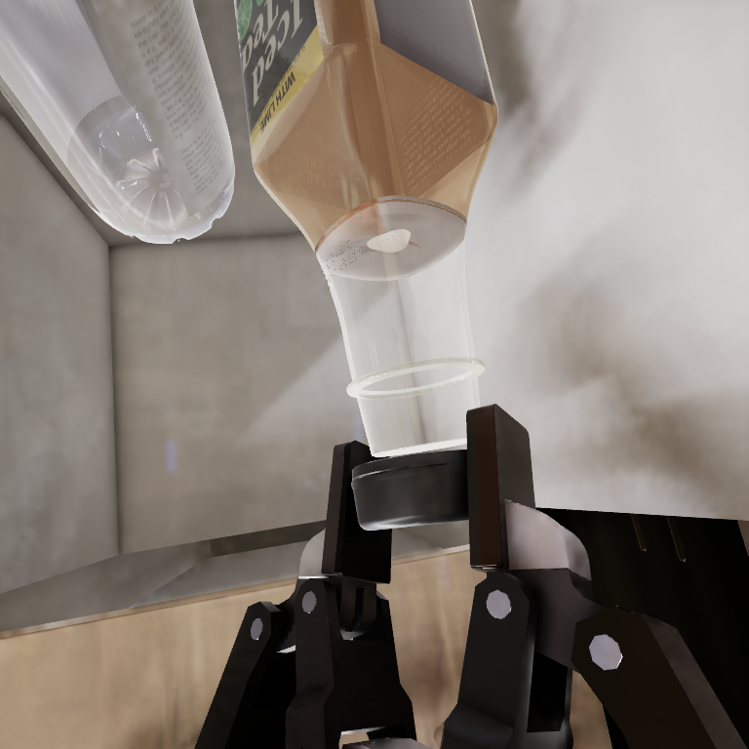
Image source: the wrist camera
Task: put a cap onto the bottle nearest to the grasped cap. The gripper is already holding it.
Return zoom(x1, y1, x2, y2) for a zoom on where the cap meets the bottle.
zoom(300, 370, 500, 570)
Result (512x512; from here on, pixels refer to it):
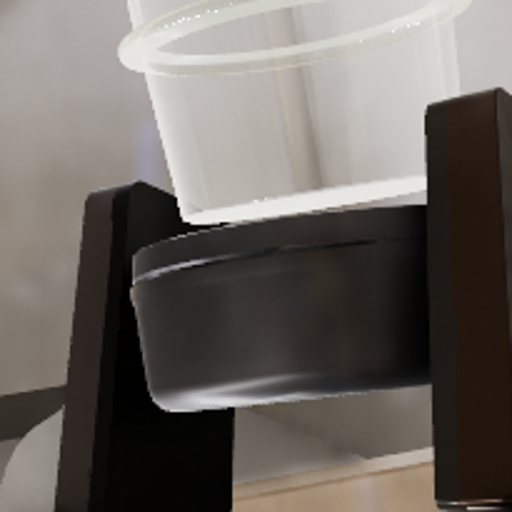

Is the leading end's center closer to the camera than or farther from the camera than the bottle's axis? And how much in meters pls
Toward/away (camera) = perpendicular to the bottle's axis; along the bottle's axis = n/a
Hard to tell from this view: somewhere between 0.0030 m closer and 0.0160 m farther. I'd look again from closer, or from another side.

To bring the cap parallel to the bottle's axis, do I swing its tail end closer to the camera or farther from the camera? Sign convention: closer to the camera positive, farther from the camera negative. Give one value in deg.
-4.7

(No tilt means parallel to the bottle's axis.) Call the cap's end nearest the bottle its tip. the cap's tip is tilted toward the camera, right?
no

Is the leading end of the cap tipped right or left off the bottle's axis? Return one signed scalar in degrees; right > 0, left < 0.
2.1

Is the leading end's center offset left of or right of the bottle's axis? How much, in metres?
Left, 0.0017 m

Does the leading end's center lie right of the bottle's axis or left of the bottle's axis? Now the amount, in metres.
Left, 0.0017 m

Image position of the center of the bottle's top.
(324, 202)

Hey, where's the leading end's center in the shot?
(314, 236)

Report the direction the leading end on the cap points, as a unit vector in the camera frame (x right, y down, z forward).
[-0.10, -0.95, 0.30]

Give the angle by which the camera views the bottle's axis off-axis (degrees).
86.7 degrees

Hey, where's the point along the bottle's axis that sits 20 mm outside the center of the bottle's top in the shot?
(358, 395)

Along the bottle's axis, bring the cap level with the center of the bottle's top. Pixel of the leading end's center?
(309, 206)

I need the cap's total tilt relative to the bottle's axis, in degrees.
5.2 degrees
